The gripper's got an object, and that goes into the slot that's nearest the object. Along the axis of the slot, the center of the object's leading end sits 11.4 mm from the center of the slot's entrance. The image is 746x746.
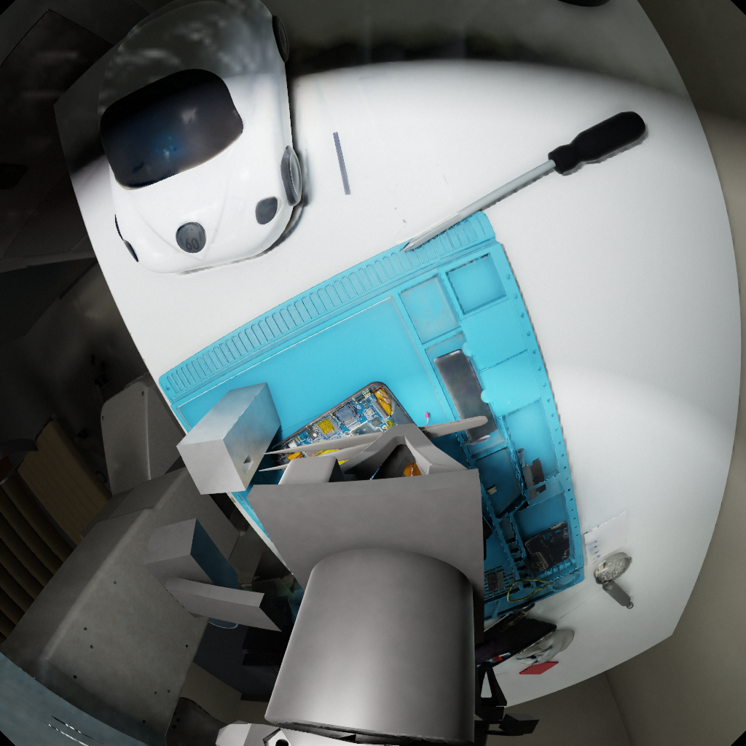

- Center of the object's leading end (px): (260, 462)
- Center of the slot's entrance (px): (247, 464)
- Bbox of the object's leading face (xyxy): [258, 453, 262, 471]
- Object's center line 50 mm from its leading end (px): (340, 449)
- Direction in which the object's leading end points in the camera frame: [-0.98, 0.21, 0.07]
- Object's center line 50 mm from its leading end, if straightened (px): (339, 450)
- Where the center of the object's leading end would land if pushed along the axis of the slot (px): (244, 464)
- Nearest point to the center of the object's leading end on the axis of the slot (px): (263, 461)

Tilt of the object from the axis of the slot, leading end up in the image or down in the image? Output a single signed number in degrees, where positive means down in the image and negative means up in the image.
1

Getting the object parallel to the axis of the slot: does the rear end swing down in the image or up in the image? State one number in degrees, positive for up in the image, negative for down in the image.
-1

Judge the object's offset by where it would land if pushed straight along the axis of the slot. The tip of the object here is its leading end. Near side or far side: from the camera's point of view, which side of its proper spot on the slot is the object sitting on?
Near side

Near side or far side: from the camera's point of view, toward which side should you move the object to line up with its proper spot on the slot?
Far side
